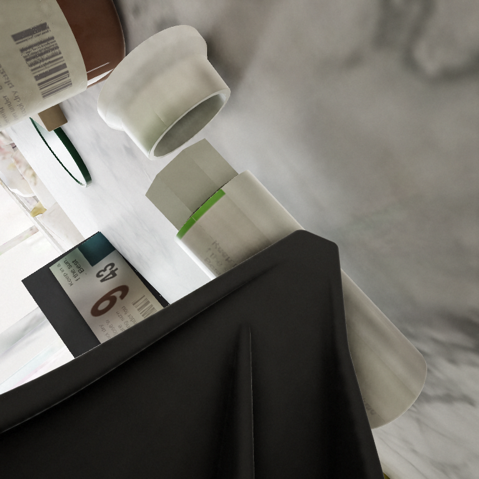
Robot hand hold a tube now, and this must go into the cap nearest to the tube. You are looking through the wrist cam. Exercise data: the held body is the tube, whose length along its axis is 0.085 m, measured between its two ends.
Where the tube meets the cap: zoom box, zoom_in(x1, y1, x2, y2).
zoom_in(0, 0, 280, 280)
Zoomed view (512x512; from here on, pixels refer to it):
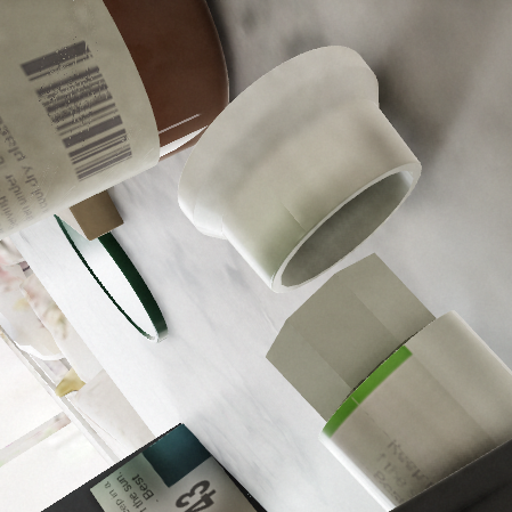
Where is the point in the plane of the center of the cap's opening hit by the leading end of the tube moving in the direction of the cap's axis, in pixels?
(298, 277)
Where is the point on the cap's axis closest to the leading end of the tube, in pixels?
(375, 264)
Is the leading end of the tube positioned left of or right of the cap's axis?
Left
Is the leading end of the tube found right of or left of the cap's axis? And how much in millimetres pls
Left, 10 mm
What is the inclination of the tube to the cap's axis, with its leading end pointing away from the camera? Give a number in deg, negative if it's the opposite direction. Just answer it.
5
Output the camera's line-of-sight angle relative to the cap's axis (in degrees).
77°
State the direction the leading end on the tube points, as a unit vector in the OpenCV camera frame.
[-0.68, -0.73, -0.01]
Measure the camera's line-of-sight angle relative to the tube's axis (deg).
76°
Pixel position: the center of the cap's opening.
(347, 231)
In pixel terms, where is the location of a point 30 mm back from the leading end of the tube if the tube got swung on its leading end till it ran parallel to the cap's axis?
(448, 459)
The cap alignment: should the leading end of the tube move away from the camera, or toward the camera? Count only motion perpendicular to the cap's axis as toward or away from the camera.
Toward
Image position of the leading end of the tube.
(325, 309)
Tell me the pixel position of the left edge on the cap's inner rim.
(282, 285)
